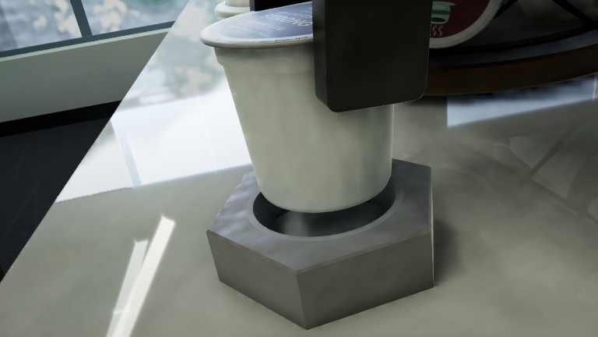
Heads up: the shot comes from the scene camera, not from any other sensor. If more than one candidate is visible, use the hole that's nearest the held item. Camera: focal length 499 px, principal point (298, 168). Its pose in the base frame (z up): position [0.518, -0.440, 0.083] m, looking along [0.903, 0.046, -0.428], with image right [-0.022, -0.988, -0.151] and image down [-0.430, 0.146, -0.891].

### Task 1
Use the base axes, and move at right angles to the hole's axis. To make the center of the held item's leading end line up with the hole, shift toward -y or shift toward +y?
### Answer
+y

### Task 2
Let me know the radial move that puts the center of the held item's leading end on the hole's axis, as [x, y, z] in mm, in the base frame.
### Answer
[-3.0, 1.0, 0.0]

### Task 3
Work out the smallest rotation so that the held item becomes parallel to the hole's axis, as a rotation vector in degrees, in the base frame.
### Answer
[-1, 1, 0]

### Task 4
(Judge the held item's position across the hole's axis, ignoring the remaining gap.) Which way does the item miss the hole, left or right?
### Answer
right

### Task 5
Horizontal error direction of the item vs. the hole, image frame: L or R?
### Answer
R

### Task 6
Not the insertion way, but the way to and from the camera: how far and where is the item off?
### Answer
3.0 mm too far from the camera

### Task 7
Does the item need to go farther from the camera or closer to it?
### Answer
Closer to the camera, by 3.0 mm.

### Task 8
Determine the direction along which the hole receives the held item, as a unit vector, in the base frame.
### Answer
[0.00, 0.00, -1.00]

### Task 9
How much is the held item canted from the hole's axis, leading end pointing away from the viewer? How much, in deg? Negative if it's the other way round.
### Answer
0.8

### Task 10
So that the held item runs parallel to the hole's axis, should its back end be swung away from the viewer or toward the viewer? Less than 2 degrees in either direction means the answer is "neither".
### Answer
neither

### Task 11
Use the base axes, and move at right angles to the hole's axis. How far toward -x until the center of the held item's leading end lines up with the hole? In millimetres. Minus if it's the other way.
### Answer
3.0
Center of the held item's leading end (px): (324, 180)
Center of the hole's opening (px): (323, 196)
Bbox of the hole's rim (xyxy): [252, 164, 396, 236]
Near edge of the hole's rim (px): (329, 236)
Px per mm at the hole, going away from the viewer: 1.8
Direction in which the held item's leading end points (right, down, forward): [0.13, 0.89, 0.44]
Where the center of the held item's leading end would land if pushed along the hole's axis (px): (326, 190)
